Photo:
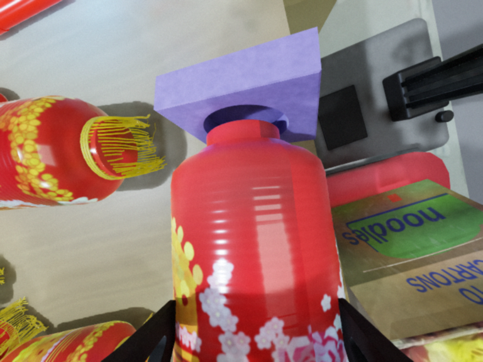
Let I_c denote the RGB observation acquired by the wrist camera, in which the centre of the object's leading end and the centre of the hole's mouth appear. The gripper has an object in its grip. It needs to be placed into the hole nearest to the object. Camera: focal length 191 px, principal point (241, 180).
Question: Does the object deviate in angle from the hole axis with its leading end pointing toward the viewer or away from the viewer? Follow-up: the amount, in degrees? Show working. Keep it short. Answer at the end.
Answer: If it were straight, the object would be seen about 67° from end-on
It's seen about 67° from end-on
Its tail end leans 67 - 67 = 0°
Final answer: 0°
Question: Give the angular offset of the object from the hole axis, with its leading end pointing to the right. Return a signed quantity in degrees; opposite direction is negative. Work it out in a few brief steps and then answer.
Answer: Leading end at (242, 136)
50 mm back along its center line: (248, 200)
If it were straight, that would be at (243, 200)
The difference has a component of 4.7 px to the right
At about 1.36 px/mm, that's 4.7 / 1.36 = 3.5 mm
Its tail end leans asin(3.5 / 50) = 4° that way, so its leading end points to the left
Final answer: -4
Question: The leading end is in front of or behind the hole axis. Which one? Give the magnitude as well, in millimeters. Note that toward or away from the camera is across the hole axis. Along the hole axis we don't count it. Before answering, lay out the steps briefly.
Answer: Leading end at (242, 136), hole at (246, 128)
Gap along the axis ≈ 3.0 mm
Pushed straight in, it lands at (242, 132)
Its miss has a component of 4.5 px away from the viewer
Scale that way ≈ 0.56 px/mm
Offset = 4.5 / 0.56 = 8.0 mm
Final answer: Behind, 8.0 mm
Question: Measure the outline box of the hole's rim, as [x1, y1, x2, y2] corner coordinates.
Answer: [203, 104, 288, 143]
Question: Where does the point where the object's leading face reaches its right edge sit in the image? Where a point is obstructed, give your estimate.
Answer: (278, 133)
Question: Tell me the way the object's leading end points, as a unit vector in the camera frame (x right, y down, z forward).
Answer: [-0.08, -0.98, 0.17]
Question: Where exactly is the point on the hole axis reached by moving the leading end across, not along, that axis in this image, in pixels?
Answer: (246, 132)
